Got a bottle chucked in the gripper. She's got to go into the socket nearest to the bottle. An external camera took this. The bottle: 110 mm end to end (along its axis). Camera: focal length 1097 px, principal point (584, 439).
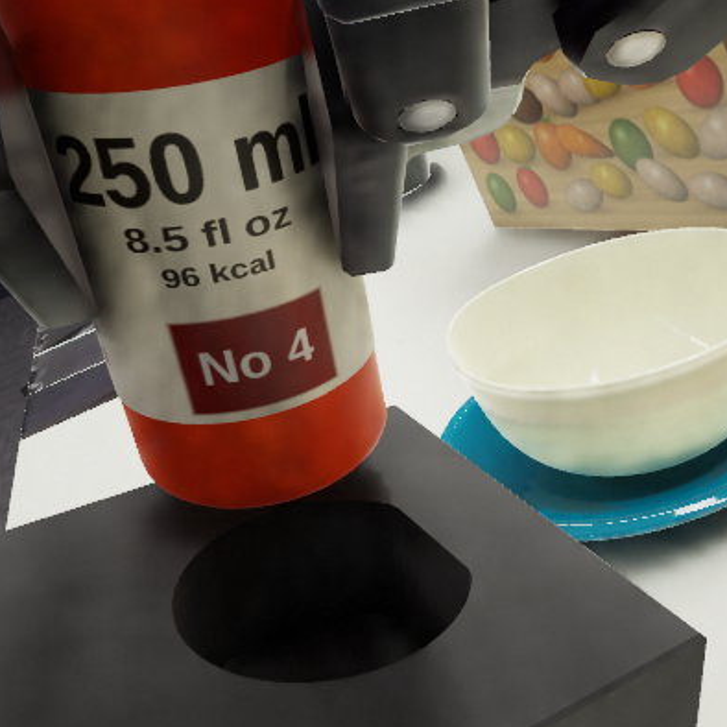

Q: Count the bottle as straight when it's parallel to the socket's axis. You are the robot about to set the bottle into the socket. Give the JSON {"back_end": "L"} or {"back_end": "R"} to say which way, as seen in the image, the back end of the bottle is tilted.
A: {"back_end": "L"}
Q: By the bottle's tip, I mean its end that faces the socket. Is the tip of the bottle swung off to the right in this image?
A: Yes.
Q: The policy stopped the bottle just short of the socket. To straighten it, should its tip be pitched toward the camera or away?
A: Its tip should be pitched toward the camera.
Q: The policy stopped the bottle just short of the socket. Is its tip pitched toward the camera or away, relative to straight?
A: Its tip is pitched away from the camera.
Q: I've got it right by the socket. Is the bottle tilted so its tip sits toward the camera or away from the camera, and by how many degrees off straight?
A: Tip away from the camera, 2°
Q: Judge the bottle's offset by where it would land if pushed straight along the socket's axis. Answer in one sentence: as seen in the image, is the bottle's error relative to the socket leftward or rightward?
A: Its error is leftward.
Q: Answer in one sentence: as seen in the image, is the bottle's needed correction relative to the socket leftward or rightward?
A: Its needed correction is rightward.
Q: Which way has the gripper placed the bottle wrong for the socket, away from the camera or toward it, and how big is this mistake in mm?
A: Away from the camera, 24 mm.
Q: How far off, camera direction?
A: 24 mm too far from the camera.
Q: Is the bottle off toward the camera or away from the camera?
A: away from the camera
